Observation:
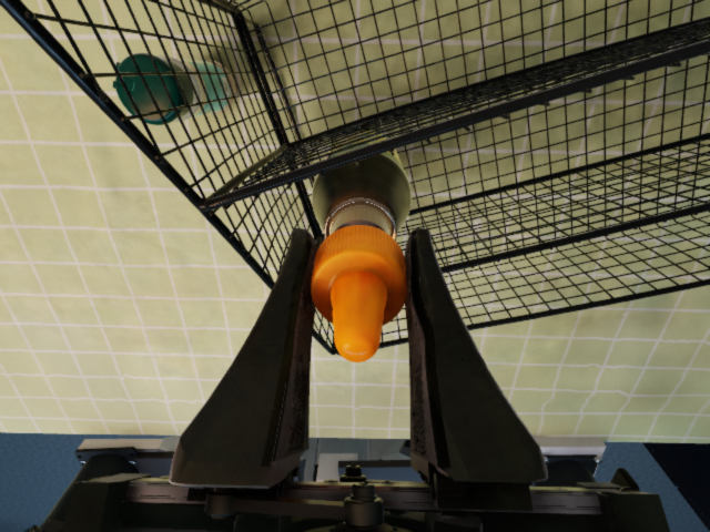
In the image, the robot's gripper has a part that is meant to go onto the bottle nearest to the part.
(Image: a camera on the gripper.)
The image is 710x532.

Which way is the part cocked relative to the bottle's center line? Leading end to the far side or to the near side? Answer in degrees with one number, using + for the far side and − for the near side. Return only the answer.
-1

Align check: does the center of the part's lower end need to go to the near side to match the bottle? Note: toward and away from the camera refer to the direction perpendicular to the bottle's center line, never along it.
No

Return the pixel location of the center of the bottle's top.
[360, 236]

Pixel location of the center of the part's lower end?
[359, 265]

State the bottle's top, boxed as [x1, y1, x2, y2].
[330, 207, 390, 263]

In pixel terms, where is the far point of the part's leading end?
[358, 302]

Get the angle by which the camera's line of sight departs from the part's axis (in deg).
28°

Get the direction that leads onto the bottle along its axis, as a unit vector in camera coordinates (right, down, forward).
[0.03, -0.46, 0.89]

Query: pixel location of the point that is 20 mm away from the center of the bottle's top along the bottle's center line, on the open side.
[359, 256]

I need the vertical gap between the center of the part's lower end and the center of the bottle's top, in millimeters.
31 mm

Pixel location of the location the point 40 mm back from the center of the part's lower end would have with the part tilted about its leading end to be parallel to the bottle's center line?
[357, 338]

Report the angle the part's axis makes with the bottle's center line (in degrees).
1°
